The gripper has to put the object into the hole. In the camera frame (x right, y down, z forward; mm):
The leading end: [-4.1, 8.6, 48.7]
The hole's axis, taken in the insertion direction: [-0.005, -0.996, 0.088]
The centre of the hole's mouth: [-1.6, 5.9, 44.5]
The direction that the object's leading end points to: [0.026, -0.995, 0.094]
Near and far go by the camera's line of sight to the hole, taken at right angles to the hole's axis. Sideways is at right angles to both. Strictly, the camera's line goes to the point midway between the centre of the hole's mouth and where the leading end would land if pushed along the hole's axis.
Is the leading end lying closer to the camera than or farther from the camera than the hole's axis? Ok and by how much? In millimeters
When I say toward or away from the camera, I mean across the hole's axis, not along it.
farther, 4.5 mm

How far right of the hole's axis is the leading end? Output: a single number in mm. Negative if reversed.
-2.2

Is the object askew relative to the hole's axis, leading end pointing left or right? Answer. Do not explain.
right
